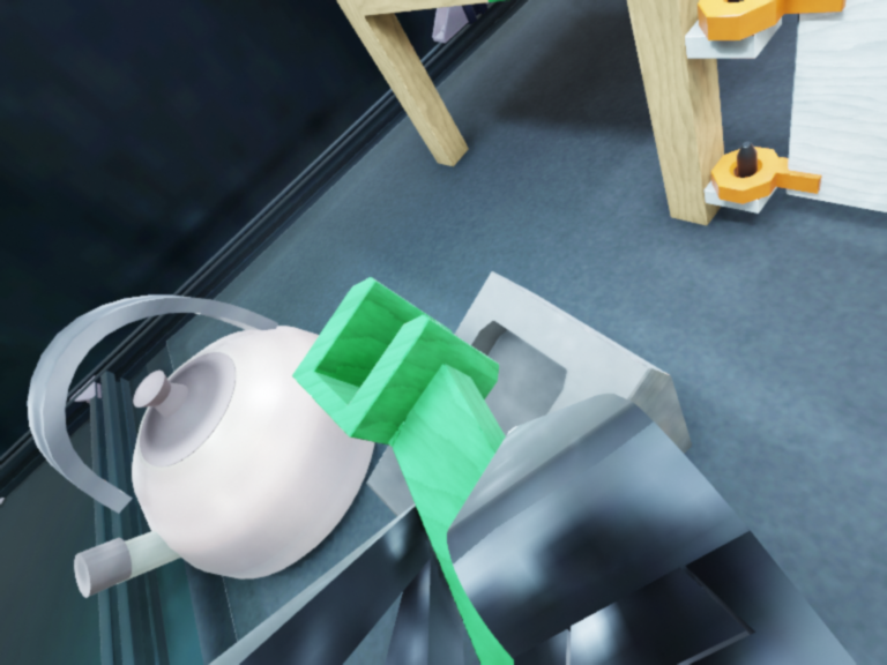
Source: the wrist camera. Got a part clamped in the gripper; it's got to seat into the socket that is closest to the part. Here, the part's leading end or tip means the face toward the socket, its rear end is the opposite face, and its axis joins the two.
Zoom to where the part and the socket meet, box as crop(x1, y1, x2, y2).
crop(310, 250, 650, 590)
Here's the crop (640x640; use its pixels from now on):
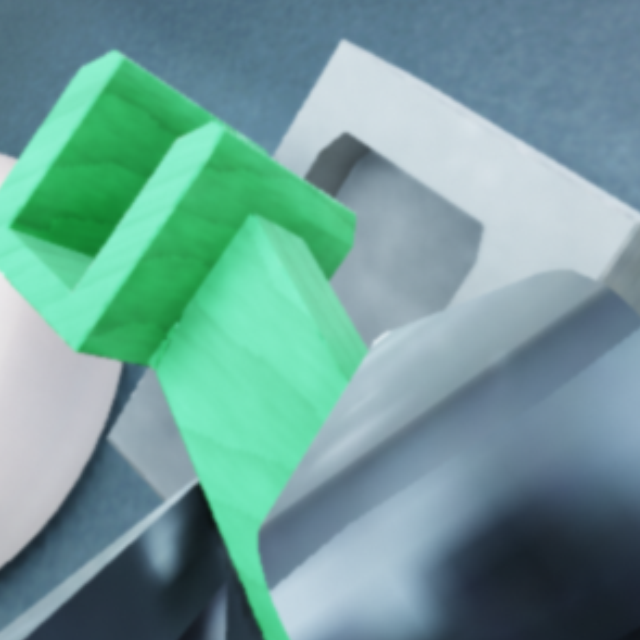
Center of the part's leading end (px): (255, 262)
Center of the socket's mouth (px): (349, 275)
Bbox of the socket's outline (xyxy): [223, 124, 495, 435]
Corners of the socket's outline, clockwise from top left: (336, 124), (495, 232), (363, 435), (223, 311)
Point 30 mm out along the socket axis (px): (238, 270)
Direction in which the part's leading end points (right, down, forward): [0.48, 0.31, 0.82]
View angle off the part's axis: 31.2°
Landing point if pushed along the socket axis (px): (272, 263)
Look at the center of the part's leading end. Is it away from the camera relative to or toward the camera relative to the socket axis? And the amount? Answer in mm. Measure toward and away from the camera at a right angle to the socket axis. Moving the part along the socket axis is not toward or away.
Away, 12.9 mm
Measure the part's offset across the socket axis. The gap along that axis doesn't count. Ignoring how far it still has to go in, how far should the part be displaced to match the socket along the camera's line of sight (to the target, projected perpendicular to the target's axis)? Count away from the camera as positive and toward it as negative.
-12.9 mm
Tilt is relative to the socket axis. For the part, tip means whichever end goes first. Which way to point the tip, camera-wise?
Toward the camera.
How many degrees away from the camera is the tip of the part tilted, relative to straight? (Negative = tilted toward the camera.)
1.6°
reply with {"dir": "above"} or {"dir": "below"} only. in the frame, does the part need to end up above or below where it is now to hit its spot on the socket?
{"dir": "below"}
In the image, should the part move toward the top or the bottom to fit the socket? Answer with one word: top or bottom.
bottom
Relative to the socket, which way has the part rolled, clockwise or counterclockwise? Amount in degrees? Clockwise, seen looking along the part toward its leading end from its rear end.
Counterclockwise, 1.4°
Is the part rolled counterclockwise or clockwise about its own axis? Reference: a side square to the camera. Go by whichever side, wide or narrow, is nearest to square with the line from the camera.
Clockwise
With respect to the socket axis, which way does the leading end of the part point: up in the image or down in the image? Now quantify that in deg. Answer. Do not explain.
Down, 10.4°
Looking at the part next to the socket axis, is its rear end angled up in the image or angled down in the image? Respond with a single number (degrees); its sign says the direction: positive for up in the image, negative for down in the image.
10.4
